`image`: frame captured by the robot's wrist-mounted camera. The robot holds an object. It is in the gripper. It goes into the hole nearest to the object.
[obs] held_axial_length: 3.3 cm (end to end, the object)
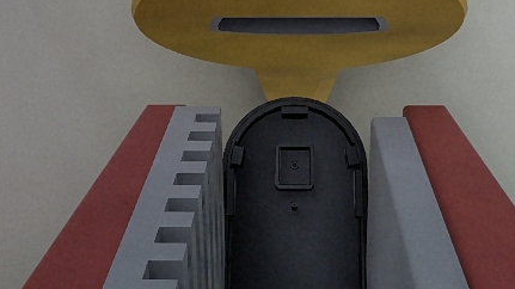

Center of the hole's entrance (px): [298, 26]
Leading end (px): [294, 96]
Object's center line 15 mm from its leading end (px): [294, 248]
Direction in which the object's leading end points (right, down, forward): [0.01, -0.96, 0.29]
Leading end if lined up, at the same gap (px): [298, 84]
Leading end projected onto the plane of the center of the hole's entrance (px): [294, 40]
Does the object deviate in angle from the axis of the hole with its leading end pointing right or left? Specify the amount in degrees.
0°
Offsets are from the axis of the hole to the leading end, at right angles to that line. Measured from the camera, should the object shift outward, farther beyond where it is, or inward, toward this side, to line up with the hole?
Inward
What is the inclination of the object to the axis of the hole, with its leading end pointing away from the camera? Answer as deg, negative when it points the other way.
1
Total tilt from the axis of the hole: 1°
